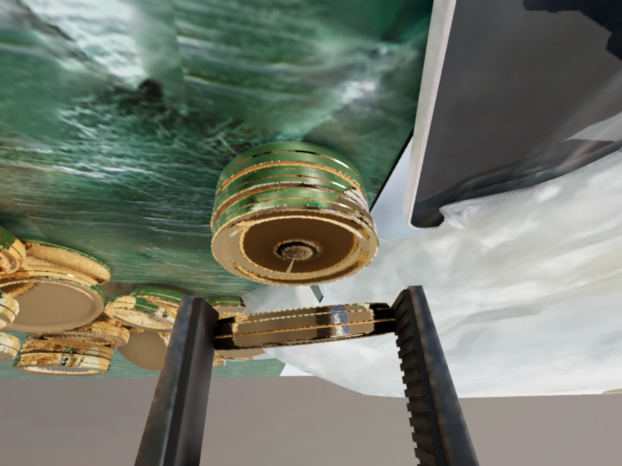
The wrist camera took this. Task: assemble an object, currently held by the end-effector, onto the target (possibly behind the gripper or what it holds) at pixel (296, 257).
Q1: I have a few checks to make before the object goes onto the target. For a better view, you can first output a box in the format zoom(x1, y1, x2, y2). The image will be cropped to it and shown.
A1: zoom(160, 100, 500, 440)
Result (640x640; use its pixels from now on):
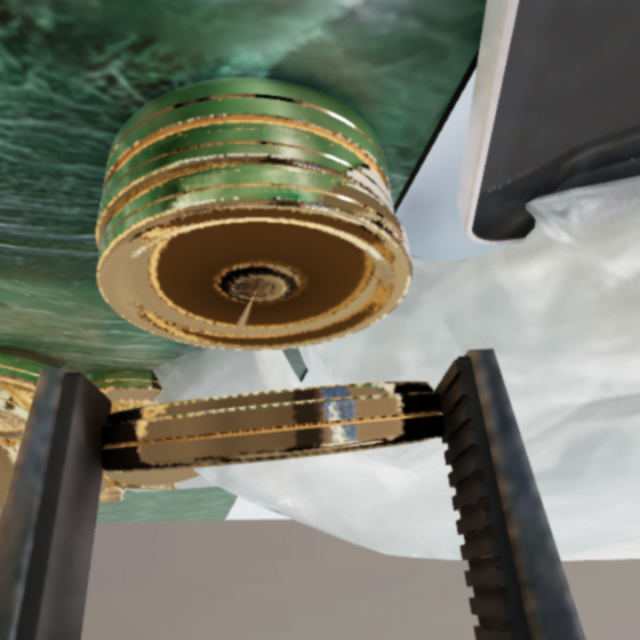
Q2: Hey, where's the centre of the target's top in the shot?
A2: (257, 296)
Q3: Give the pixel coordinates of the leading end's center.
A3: (272, 401)
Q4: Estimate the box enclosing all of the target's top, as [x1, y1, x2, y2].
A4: [98, 205, 413, 352]
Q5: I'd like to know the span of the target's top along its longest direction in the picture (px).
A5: 316
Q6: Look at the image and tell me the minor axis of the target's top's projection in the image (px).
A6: 146
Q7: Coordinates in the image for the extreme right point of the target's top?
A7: (410, 294)
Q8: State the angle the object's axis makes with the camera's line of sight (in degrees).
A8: 87
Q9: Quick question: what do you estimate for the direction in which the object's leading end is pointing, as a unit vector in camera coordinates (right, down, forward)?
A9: [-0.10, -0.95, 0.31]
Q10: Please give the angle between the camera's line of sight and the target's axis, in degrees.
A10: 63
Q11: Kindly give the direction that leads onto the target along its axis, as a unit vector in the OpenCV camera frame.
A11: [-0.03, -0.85, 0.52]
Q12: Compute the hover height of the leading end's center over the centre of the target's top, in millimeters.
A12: 23
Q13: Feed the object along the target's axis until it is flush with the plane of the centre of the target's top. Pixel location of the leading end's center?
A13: (270, 308)
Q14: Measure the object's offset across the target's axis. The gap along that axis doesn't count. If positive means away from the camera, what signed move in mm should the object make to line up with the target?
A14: -7 mm
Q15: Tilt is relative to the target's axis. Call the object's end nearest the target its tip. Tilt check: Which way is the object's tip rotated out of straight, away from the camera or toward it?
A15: The tip is rotated 13° toward the camera.
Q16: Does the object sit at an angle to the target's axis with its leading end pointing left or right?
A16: left
